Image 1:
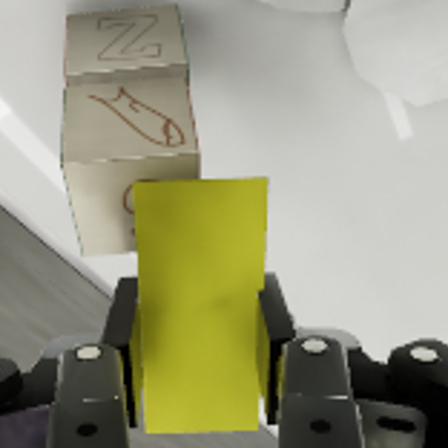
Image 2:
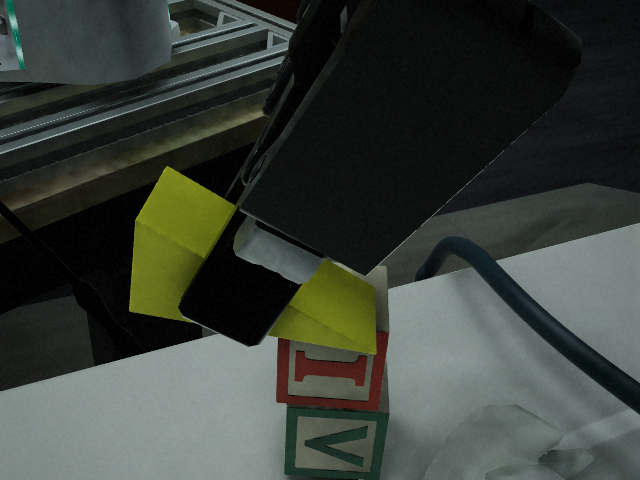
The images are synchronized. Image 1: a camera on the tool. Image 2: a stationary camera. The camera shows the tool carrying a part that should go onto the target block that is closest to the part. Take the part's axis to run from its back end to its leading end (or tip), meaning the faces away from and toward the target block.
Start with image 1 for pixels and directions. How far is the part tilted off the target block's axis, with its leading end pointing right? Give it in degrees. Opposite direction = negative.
4
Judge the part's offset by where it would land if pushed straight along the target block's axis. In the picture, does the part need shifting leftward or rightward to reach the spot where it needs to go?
It needs shifting leftward.
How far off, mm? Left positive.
-13.5 mm
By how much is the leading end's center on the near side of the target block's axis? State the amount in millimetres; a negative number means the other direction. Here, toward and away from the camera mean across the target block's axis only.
-20.0
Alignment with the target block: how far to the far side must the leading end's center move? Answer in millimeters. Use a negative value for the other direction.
-20.0
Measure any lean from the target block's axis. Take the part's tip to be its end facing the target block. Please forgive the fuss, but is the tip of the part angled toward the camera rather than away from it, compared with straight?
No
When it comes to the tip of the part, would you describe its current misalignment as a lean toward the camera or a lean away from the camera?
Away
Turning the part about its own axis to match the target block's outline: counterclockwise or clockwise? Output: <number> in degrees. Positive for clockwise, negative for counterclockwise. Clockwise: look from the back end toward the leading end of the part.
-1
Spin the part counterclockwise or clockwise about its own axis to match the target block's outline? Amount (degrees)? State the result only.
1 degree counterclockwise
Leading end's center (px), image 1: (199, 280)
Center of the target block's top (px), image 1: (136, 209)
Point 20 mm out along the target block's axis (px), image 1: (141, 273)
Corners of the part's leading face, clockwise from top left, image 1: (132, 180), (268, 176), (250, 355), (148, 358)
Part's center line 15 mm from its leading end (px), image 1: (202, 324)
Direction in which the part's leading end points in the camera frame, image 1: [-0.01, -0.74, 0.68]
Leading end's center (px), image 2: (260, 299)
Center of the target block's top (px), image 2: (335, 292)
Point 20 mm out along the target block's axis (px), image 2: (341, 233)
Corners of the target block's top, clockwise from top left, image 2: (287, 257), (387, 264), (390, 333), (277, 324)
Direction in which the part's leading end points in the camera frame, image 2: [-0.17, 0.85, 0.50]
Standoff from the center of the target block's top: 6.9 mm
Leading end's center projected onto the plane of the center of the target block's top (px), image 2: (260, 319)
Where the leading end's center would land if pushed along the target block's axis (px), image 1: (196, 260)
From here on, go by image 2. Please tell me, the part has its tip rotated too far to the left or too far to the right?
Too far to the left.
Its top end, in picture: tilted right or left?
right
